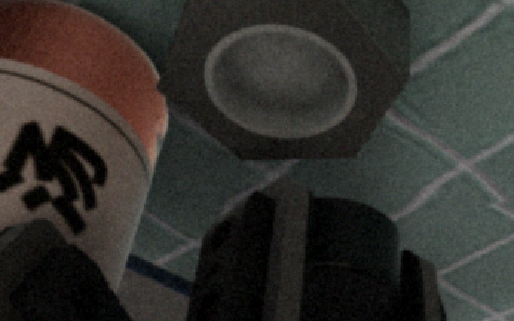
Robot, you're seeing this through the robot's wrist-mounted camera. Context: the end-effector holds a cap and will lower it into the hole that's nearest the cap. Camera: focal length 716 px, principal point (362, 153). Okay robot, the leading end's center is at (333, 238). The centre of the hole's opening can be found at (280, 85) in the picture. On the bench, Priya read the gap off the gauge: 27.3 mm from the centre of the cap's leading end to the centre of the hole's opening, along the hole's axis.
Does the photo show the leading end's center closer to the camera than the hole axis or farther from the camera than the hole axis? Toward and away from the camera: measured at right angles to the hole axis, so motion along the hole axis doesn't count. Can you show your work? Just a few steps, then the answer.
Leading end at (333, 238), hole at (280, 85)
Gap along the axis ≈ 27.3 mm
Pushed straight in, it lands at (340, 149)
Its miss has a component of 55.6 px farther from the camera
Scale that way ≈ 2.92 px/mm
Offset = 55.6 / 2.92 = 19.0 mm
=> Farther
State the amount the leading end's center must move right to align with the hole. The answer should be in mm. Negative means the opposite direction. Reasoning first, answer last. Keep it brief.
Leading end at (333, 238), hole at (280, 85)
Gap along the axis ≈ 27.3 mm
Pushed straight in, it lands at (340, 149)
Its miss has a component of 67.7 px right
Scale that way ≈ 4.16 px/mm
Offset = 67.7 / 4.16 = 16.3 mm
=> -16.3
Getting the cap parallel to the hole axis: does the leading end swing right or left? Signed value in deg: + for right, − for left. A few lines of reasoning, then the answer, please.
Leading end at (333, 238)
10 mm back along its center line: (329, 276)
If it were straight, that would be at (330, 276)
The difference has a component of 0.3 px left
At about 4.61 px/mm, that's 0.3 / 4.61 = 0.1 mm
Its back end leans asin(0.1 / 10) = 1° that way, so its leading end points right
=> -1
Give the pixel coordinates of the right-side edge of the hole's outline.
(348, 94)
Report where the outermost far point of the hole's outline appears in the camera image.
(277, 132)
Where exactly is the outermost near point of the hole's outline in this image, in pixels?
(284, 32)
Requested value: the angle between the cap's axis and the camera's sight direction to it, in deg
55
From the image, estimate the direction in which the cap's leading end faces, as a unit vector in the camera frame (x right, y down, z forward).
[0.05, -0.74, 0.67]
